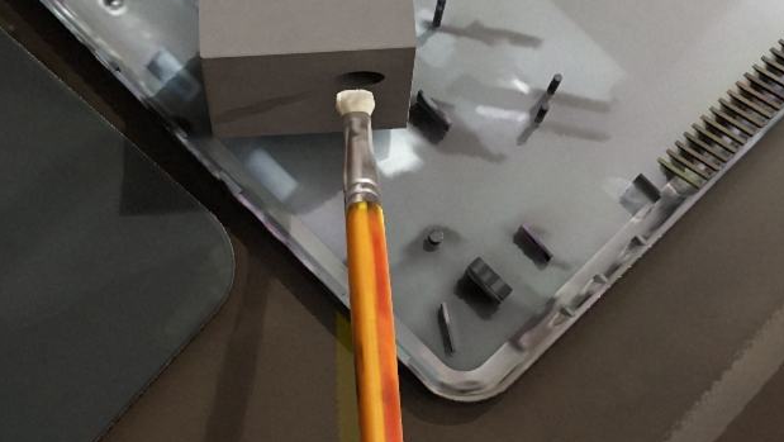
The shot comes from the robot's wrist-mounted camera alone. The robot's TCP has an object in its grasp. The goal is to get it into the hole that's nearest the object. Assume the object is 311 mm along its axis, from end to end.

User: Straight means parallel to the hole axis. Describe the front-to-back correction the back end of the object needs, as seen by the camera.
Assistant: Leaning away from the camera

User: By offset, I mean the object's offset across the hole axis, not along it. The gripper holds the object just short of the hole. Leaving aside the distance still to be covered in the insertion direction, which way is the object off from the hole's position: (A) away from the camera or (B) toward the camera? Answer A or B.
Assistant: B

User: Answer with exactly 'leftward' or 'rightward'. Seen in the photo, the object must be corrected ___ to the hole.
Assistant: rightward
